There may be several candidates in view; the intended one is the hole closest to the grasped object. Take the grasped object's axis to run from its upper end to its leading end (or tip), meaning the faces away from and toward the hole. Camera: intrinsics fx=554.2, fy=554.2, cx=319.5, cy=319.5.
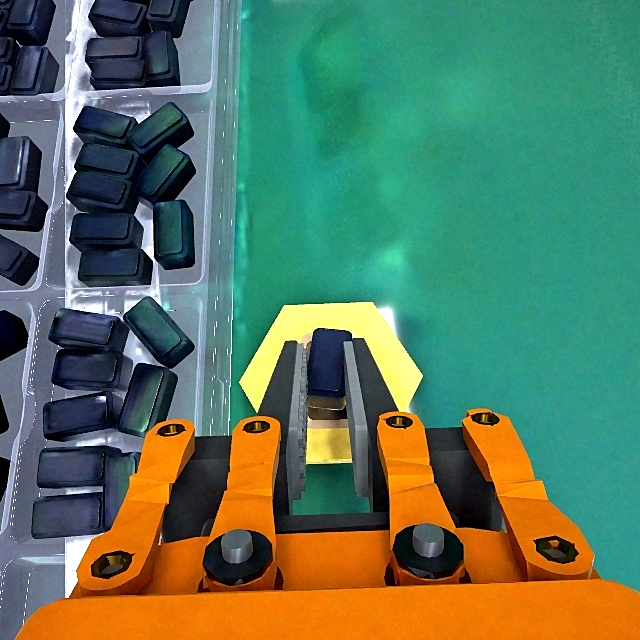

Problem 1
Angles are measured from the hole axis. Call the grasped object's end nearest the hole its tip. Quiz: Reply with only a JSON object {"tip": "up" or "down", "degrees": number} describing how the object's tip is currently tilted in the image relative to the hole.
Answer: {"tip": "down", "degrees": 14}

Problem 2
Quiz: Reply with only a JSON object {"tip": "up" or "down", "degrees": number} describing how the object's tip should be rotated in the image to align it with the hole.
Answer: {"tip": "up", "degrees": 14}

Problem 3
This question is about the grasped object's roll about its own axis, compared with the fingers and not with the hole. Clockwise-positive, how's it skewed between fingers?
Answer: +9°

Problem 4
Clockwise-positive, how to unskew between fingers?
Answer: -9°

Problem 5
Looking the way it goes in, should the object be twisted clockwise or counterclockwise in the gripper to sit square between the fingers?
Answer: It should be twisted counterclockwise in the gripper.

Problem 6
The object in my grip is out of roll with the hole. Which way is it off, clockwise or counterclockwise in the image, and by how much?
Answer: Clockwise, by 9°.

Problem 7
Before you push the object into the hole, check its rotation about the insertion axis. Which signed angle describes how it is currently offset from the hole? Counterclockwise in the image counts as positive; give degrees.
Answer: -9°

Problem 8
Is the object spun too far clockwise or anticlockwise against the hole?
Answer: clockwise
